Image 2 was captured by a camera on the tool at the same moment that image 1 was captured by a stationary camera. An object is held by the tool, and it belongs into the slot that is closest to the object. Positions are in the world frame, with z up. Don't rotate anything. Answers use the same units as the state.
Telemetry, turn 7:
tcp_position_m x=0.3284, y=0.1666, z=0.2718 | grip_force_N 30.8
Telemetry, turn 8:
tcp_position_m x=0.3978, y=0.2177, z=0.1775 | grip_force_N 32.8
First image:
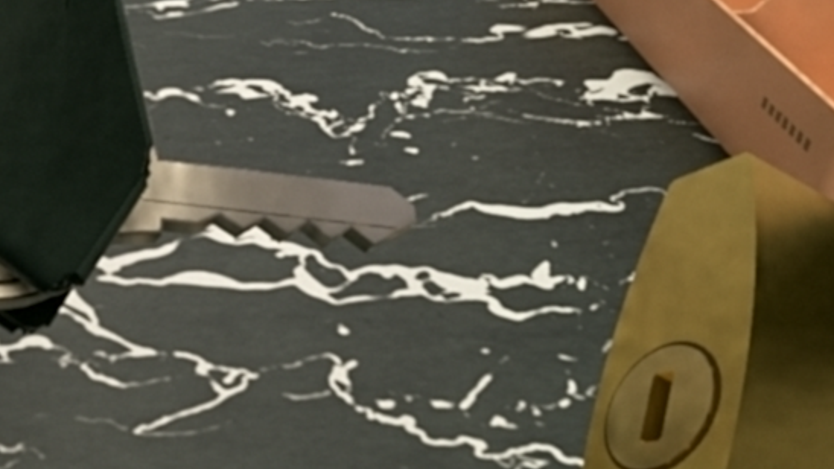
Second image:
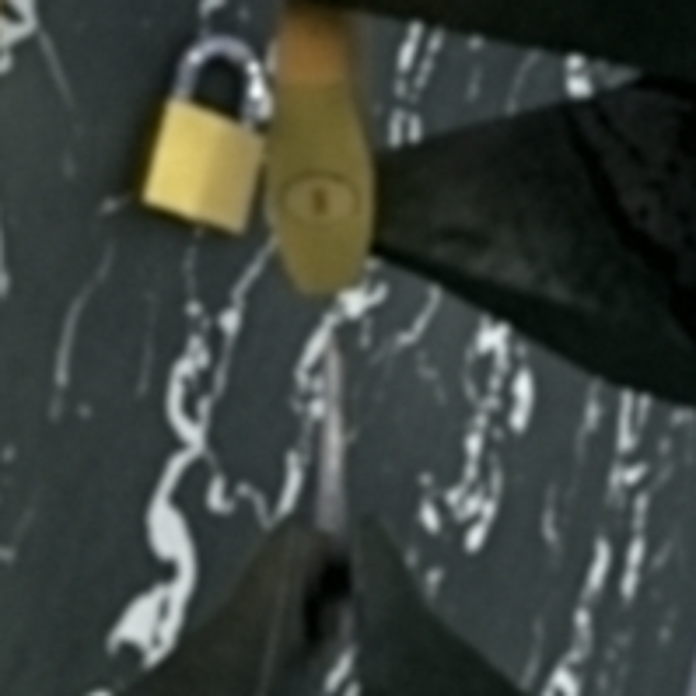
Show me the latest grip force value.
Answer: 32.8 N
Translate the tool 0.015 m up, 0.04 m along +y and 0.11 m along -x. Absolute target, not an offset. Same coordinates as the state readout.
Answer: x=0.2878, y=0.2577, z=0.1925
